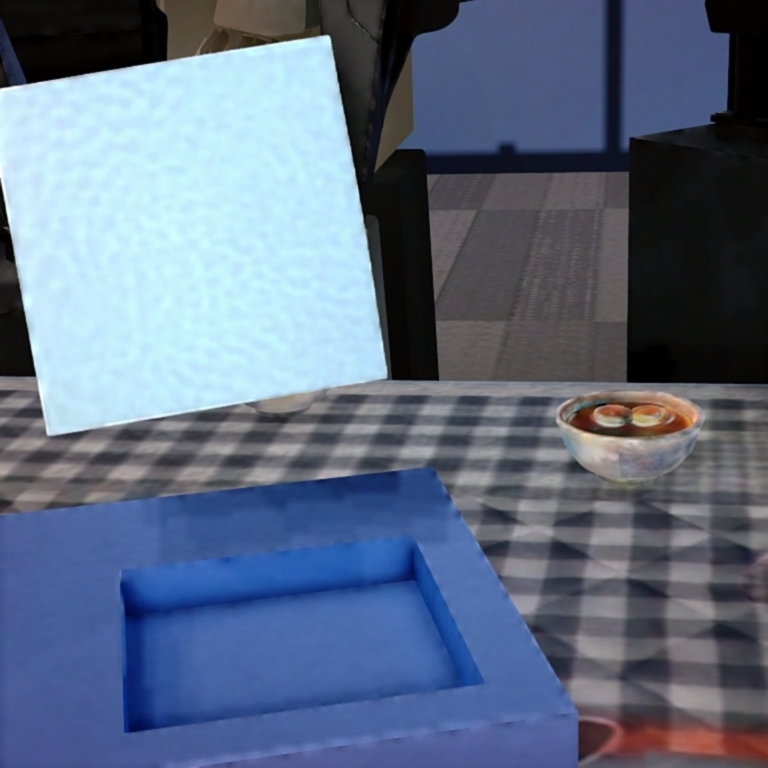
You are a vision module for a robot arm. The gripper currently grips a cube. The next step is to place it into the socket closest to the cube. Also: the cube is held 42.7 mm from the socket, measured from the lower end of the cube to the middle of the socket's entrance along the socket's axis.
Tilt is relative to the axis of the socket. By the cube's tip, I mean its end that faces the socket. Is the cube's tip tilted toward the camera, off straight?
Yes.
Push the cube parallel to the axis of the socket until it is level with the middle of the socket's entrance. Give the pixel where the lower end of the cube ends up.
(243, 594)
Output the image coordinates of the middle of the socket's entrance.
(286, 621)
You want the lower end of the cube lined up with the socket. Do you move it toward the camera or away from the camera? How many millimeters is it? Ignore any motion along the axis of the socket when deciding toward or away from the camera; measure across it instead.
13 mm toward
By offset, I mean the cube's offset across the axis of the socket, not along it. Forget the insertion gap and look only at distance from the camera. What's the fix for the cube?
Move it toward the camera.
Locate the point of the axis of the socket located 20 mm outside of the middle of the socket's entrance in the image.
(279, 527)
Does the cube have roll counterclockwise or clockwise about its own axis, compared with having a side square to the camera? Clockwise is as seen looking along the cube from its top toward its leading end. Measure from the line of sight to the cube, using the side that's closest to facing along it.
Clockwise
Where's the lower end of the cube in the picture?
(226, 395)
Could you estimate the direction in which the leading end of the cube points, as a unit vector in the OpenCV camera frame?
[0.16, 0.98, 0.07]
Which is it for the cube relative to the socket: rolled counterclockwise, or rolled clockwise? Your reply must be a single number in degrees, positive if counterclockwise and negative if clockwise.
-5
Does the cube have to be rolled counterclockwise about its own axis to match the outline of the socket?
Yes
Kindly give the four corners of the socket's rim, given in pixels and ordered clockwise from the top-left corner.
(119, 570), (412, 535), (486, 683), (123, 733)
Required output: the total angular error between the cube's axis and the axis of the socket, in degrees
16
